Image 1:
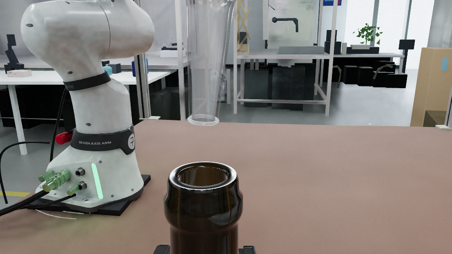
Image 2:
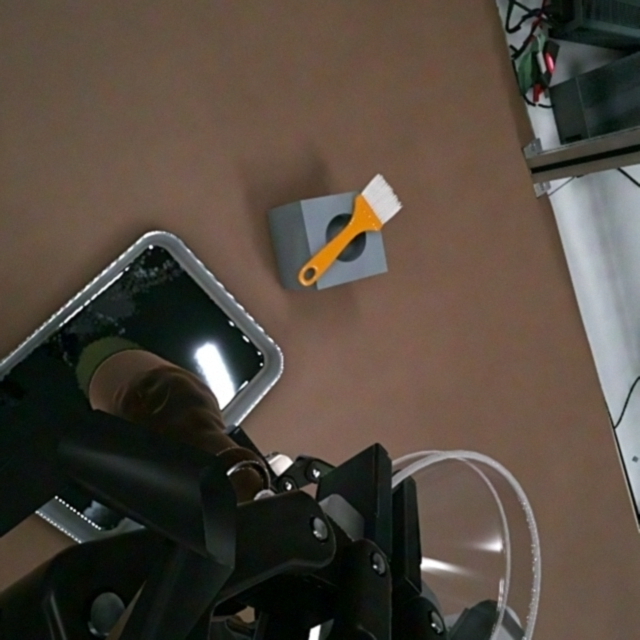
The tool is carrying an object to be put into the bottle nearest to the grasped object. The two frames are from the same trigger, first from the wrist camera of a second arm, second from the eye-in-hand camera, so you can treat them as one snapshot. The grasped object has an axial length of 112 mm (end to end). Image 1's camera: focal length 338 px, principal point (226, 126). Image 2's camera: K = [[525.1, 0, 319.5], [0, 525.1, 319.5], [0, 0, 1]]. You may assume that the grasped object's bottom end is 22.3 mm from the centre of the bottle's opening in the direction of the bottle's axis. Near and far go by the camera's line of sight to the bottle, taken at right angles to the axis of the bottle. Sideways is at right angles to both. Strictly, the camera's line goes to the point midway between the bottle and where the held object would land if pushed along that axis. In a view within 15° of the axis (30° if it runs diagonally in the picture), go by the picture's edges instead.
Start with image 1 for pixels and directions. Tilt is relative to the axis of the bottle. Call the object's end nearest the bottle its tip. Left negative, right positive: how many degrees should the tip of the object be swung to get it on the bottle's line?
4.7°
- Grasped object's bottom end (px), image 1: (203, 122)
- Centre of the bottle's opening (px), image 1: (203, 174)
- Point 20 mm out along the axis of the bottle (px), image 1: (201, 127)
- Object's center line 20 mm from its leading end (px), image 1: (206, 70)
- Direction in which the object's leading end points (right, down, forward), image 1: [-0.07, 0.95, 0.30]
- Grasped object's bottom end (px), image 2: (263, 502)
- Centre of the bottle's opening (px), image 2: (244, 487)
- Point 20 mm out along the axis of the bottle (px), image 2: (260, 501)
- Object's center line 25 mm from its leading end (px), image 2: (291, 520)
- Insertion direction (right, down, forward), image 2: [-0.50, -0.06, 0.87]
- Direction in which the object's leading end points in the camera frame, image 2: [-0.57, -0.03, 0.82]
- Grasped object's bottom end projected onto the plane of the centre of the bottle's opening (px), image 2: (246, 486)
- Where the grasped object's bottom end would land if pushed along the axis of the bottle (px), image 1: (204, 174)
